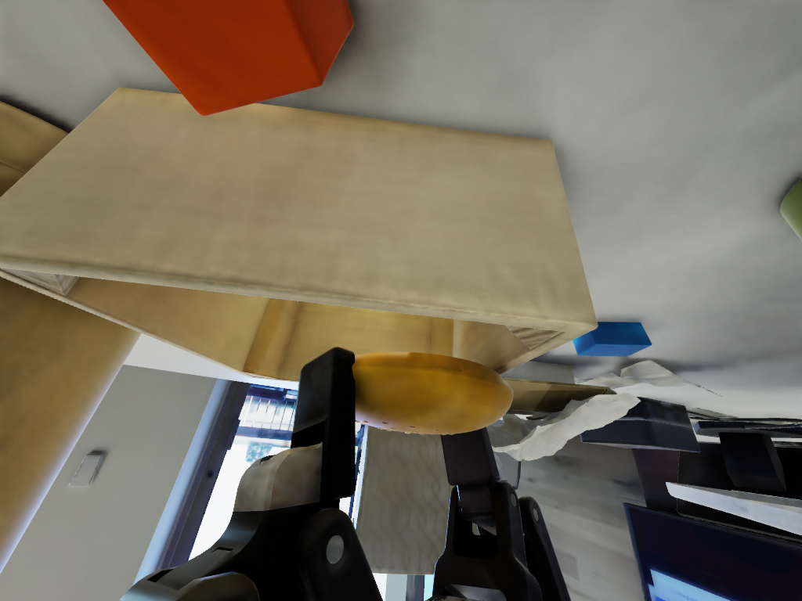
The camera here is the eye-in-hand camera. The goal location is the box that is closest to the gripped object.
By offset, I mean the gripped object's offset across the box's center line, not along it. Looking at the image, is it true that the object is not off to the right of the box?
No

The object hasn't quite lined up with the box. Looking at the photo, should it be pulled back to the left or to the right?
It should be pulled back to the left.

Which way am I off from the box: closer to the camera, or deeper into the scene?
Closer to the camera.

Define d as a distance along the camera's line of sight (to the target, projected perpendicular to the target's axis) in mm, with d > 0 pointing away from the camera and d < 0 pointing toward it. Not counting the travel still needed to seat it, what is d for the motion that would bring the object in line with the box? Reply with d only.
6.4

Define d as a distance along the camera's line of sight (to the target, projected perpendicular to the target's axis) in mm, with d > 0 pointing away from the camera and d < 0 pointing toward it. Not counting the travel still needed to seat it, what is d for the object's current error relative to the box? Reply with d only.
-6.4
